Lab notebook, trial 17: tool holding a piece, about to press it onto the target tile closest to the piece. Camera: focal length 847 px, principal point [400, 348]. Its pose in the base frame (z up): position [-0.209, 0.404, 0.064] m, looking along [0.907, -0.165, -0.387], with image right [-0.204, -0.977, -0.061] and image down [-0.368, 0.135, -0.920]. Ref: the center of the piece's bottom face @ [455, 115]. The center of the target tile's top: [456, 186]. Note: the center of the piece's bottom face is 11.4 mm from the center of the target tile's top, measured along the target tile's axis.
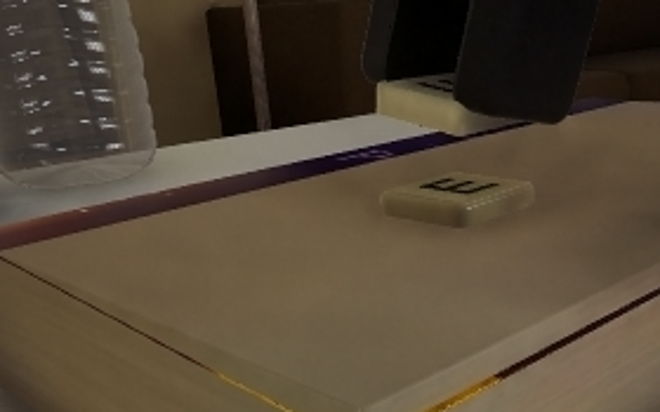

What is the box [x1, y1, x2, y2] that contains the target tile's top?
[374, 170, 538, 205]
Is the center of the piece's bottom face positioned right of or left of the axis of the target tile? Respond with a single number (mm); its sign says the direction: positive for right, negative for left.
0
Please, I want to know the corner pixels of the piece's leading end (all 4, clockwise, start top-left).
[371, 112], [451, 97], [538, 118], [459, 137]
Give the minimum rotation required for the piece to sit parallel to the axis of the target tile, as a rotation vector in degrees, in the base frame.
[-4, 7, 0]
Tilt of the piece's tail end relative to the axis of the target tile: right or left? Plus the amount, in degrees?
Right, 6 deg
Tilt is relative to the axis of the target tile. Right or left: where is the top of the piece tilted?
right
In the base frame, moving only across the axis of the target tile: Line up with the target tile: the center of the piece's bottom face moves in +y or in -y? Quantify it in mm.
0 mm
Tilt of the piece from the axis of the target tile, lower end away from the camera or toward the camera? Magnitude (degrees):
Away, 6 deg
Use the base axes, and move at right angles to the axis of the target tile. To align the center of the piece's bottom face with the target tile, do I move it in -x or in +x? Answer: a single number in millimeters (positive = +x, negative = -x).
0
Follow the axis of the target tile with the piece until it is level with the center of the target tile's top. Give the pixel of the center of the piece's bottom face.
[457, 185]
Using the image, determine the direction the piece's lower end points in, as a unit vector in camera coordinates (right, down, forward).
[-0.03, 0.88, 0.48]
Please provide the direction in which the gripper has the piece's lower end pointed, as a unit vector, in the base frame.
[0.12, 0.07, -0.99]
